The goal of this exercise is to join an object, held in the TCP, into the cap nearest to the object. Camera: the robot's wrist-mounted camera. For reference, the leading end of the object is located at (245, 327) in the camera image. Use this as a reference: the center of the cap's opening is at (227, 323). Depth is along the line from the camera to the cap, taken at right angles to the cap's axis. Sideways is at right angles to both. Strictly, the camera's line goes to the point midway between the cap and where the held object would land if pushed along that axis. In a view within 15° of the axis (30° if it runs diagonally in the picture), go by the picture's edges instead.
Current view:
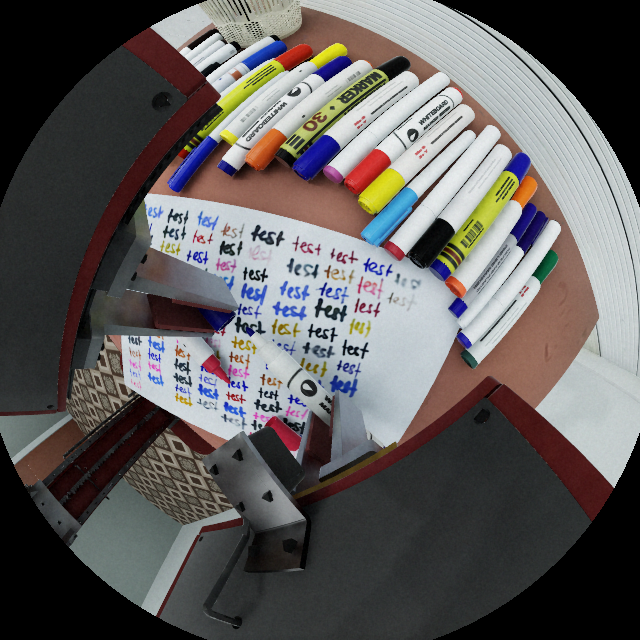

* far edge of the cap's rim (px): (228, 324)
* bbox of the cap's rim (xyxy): [218, 315, 235, 331]
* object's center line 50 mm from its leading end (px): (300, 383)
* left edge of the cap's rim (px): (219, 331)
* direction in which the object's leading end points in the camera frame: [-0.68, -0.73, -0.08]
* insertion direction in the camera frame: [-0.67, -0.73, -0.14]
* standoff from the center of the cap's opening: 9 mm
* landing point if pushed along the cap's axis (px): (236, 316)
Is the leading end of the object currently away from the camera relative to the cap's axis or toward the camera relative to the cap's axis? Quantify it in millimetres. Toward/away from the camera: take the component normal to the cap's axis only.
Can't tell exactly from this view: somewhere between 1 mm toward and 21 mm away. A closer look or another angle would help.
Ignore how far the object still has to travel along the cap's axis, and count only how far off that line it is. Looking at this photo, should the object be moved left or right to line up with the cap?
It should be moved left.
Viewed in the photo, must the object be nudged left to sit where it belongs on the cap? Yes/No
Yes
